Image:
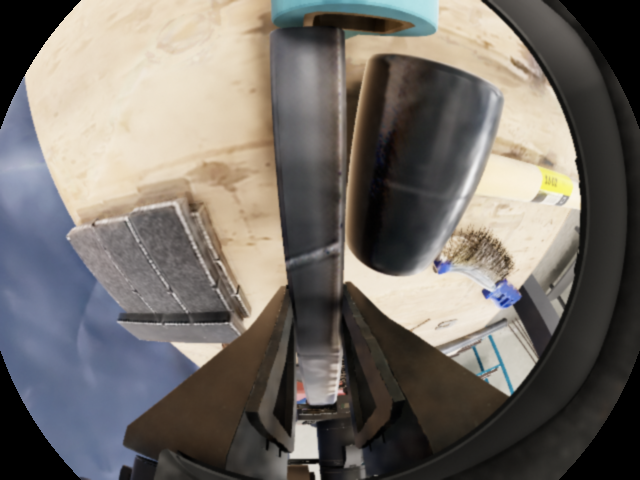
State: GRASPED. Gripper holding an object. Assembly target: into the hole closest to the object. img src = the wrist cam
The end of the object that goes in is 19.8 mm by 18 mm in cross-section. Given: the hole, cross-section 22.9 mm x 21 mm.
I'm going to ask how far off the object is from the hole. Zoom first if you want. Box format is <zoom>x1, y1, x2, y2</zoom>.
<zoom>180, 0, 480, 300</zoom>
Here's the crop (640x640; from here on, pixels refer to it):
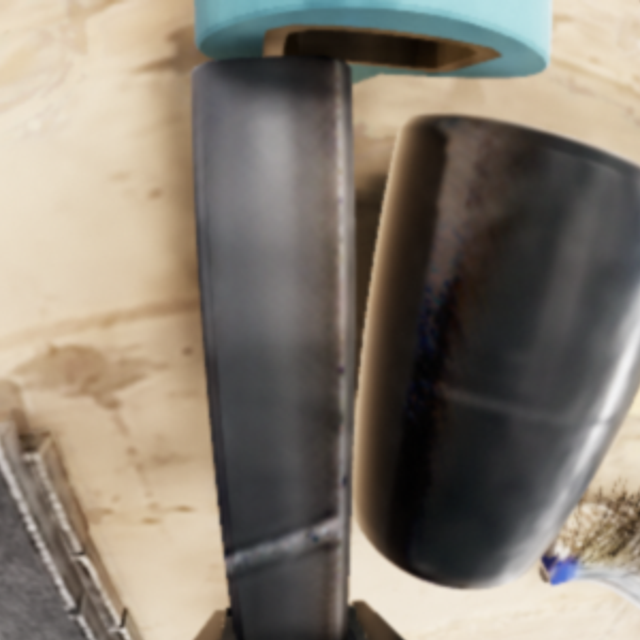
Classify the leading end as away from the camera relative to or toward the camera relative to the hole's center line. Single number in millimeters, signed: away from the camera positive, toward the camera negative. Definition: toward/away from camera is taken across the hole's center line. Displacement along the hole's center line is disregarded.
2
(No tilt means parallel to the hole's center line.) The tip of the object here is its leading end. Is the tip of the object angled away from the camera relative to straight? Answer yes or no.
yes
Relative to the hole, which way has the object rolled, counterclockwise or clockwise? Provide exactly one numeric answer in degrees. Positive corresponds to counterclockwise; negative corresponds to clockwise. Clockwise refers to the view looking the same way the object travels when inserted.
1
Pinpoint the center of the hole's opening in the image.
(373, 50)
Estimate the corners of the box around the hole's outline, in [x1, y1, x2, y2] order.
[279, 28, 489, 70]
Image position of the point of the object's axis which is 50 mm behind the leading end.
(282, 415)
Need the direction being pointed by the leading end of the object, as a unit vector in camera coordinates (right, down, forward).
[-0.02, -0.86, -0.50]
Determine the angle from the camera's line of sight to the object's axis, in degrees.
70 degrees
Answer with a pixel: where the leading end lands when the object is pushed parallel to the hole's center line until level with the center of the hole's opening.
(270, 51)
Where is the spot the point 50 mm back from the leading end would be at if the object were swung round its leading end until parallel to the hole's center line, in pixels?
(277, 391)
